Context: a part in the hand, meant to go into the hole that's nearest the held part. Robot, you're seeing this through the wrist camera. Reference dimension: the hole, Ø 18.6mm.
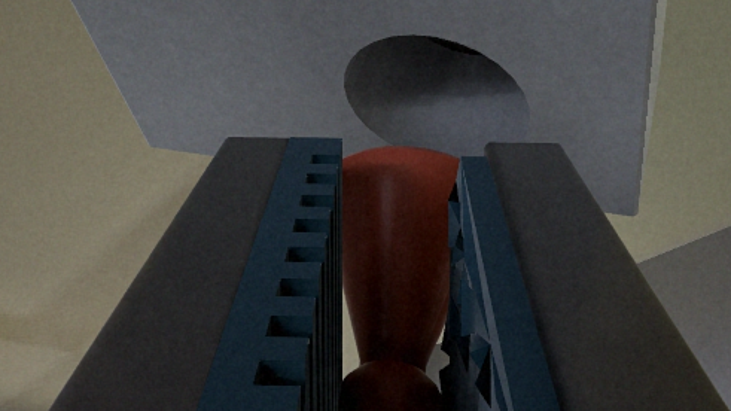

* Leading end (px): (408, 193)
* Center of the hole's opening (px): (434, 103)
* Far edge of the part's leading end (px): (394, 234)
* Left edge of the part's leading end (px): (318, 178)
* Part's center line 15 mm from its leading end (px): (394, 344)
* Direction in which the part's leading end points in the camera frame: [0.11, -0.83, 0.55]
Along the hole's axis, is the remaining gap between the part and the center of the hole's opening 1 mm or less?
No
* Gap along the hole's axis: 9.8 mm
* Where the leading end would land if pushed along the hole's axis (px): (434, 114)
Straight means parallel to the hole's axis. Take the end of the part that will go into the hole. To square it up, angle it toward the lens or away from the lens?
Away from the lens
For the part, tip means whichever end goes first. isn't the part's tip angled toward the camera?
yes
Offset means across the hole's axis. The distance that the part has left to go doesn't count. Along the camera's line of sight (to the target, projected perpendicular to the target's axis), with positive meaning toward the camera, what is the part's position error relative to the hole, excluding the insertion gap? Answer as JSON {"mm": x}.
{"mm": -1.6}
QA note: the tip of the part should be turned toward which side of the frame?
Right
